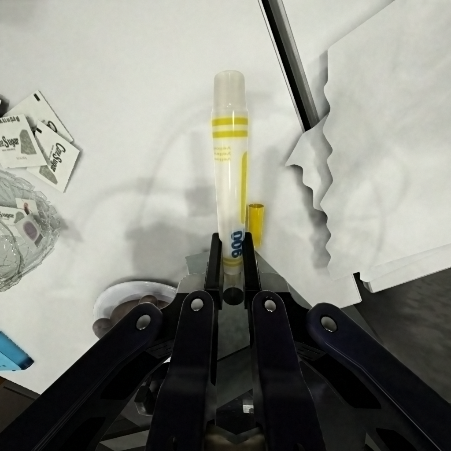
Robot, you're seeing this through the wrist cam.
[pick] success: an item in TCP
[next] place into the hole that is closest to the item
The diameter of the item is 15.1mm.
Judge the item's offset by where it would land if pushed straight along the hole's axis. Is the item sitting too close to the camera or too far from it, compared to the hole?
Too far
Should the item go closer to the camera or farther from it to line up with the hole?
Closer
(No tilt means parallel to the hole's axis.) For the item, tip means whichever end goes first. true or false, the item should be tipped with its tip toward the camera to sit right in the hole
true
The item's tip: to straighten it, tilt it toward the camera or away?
Toward, by 5°.
